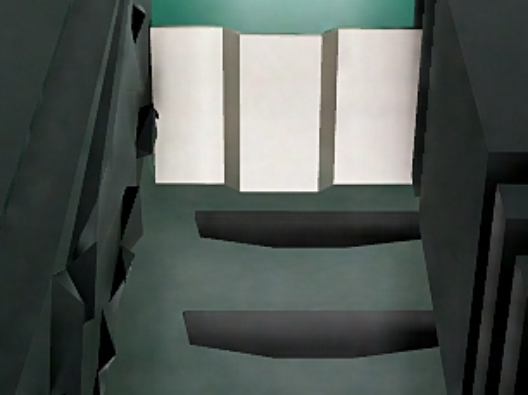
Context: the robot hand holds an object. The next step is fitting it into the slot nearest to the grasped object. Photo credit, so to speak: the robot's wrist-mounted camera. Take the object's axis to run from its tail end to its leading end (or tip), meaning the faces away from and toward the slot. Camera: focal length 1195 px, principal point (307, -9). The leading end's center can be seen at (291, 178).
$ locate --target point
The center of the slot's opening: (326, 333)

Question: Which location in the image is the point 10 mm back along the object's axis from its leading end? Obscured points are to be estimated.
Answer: (293, 27)
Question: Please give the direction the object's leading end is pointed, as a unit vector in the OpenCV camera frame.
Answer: [-0.02, 0.92, 0.38]
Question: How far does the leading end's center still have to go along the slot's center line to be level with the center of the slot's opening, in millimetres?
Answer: 12.0 mm
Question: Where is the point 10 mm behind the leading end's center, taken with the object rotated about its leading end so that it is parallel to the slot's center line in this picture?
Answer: (293, 28)
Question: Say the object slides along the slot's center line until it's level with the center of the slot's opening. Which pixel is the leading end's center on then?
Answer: (289, 338)
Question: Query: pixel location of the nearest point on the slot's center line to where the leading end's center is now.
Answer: (331, 175)
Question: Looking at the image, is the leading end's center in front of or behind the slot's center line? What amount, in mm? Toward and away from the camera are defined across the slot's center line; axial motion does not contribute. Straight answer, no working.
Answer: 0.5 mm in front
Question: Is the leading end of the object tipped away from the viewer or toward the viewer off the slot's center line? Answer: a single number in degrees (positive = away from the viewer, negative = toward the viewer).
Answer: -1
